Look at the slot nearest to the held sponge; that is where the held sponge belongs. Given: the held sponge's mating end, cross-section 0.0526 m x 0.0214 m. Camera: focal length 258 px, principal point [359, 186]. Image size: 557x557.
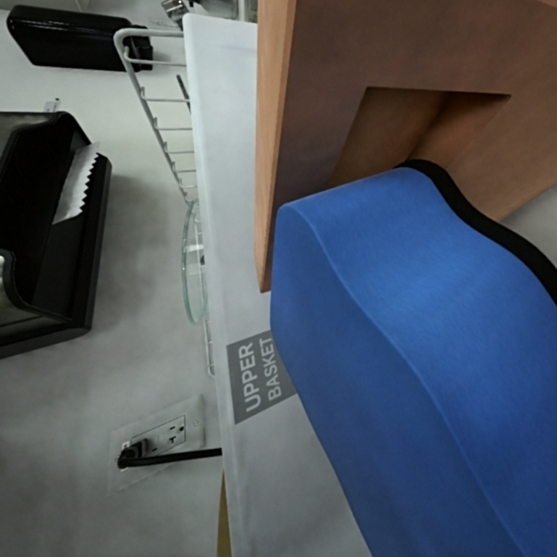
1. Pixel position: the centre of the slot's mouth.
[374, 204]

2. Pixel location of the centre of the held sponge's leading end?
[322, 257]

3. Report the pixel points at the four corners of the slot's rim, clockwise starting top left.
[365, 83], [514, 94], [377, 244], [296, 265]

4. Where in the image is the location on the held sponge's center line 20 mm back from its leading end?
[387, 355]

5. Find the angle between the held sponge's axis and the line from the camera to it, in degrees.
70

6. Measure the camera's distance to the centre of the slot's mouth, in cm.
5.6 cm

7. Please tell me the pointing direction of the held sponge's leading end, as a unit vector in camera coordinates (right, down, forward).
[-0.59, -0.66, 0.46]

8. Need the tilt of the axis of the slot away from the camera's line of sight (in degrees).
67

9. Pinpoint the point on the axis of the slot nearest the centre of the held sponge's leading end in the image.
[386, 232]

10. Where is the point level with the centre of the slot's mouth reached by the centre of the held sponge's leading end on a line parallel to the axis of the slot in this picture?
[313, 226]

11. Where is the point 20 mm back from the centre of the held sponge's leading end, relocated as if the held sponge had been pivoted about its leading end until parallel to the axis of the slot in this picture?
[357, 374]

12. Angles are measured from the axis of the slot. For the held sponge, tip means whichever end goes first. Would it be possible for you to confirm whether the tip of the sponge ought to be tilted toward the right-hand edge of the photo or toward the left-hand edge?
It ought to be tilted toward the right-hand edge.

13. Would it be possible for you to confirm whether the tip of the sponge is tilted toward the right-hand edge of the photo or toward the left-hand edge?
It is tilted toward the left-hand edge.

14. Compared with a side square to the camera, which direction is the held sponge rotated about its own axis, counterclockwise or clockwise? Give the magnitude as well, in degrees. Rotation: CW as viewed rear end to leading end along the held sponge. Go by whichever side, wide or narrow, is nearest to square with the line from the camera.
23° clockwise

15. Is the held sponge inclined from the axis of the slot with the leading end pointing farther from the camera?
Yes

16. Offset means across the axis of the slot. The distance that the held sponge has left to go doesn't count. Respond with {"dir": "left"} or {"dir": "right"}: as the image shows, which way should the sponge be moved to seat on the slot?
{"dir": "right"}

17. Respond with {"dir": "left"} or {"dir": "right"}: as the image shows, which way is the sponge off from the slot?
{"dir": "left"}
